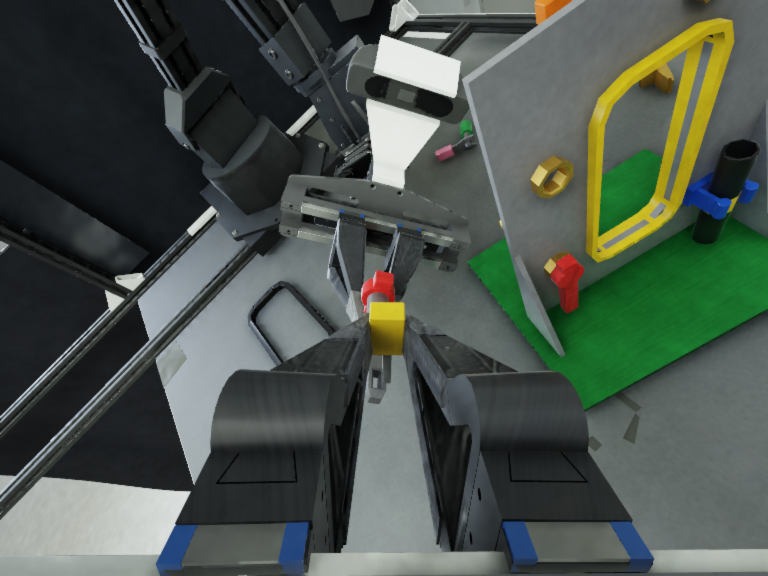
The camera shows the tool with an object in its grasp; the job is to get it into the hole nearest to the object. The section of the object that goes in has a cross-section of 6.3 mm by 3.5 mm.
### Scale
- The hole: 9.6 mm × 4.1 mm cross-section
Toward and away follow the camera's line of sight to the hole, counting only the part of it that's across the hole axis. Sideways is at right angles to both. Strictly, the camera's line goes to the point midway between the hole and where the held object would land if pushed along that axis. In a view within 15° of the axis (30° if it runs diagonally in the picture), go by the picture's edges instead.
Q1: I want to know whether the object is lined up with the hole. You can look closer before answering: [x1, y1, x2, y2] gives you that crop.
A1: [330, 330, 450, 450]
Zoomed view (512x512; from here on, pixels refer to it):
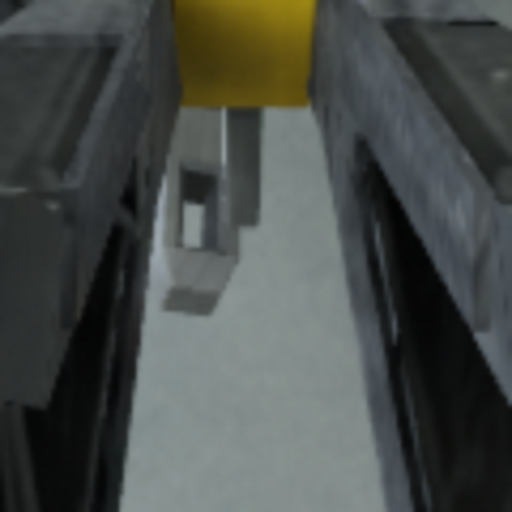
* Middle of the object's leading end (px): x=242, y=212
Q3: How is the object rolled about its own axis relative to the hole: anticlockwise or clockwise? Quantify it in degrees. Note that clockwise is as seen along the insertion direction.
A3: 0°
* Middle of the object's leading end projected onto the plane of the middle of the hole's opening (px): x=202, y=282
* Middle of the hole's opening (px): x=202, y=205
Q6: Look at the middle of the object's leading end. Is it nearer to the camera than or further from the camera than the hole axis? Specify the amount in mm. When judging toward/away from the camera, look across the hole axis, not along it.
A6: 8.5 mm nearer
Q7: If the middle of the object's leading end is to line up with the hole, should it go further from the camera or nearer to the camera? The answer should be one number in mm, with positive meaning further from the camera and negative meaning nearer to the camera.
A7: +8.5
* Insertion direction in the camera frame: [-0.27, 0.66, 0.70]
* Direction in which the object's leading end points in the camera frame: [0.00, 0.68, 0.73]
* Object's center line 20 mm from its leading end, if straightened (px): x=300, y=108
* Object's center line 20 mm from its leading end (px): x=243, y=106
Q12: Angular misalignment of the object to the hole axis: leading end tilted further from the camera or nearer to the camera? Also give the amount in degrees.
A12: 7° further
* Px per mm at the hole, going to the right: 8.8
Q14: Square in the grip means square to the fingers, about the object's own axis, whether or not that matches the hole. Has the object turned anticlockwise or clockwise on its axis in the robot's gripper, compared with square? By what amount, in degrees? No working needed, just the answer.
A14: 1° clockwise
